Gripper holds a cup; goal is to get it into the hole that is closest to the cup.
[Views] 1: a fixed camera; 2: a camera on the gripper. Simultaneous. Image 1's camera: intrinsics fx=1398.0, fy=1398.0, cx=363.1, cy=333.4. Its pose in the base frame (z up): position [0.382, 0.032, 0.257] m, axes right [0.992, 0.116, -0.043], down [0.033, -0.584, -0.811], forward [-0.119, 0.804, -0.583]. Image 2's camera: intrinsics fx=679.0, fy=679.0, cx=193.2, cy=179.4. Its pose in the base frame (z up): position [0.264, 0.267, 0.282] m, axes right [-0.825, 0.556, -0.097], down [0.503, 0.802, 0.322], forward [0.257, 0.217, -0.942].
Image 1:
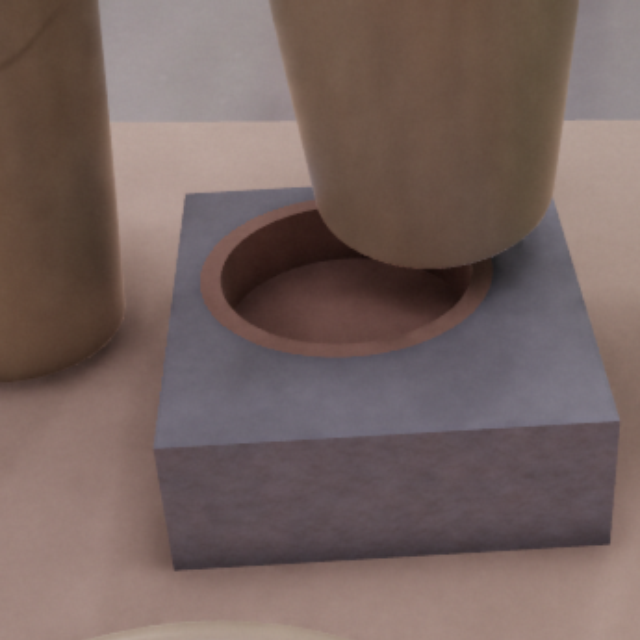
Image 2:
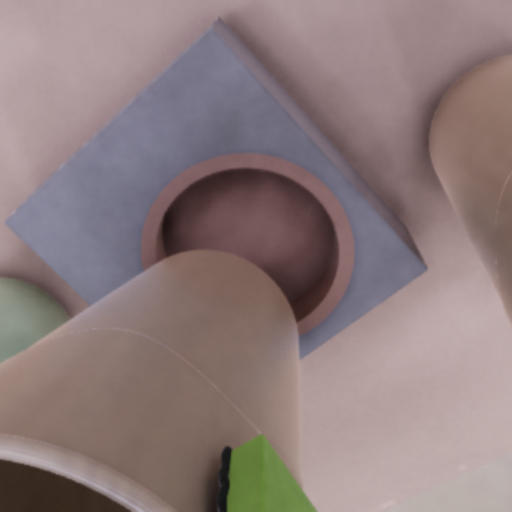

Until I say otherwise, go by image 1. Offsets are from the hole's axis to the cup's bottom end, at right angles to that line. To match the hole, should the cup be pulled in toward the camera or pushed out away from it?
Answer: Pulled in
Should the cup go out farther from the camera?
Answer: No
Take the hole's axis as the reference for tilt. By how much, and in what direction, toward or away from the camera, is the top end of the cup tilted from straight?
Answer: 12° toward the camera
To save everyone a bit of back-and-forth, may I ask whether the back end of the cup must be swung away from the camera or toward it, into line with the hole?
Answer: Away
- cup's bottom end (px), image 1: (433, 187)
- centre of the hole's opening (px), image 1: (346, 269)
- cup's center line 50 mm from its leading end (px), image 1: (426, 40)
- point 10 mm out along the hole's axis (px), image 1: (344, 239)
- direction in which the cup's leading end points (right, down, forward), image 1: [0.07, 0.67, 0.74]
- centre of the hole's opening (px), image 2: (246, 255)
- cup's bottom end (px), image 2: (208, 335)
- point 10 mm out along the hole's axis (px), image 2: (245, 266)
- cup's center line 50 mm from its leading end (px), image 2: (177, 394)
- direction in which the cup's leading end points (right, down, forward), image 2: [0.21, -0.14, 0.97]
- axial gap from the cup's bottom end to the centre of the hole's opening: 19.9 mm
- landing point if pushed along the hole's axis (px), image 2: (212, 308)
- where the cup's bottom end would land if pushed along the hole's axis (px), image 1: (434, 247)
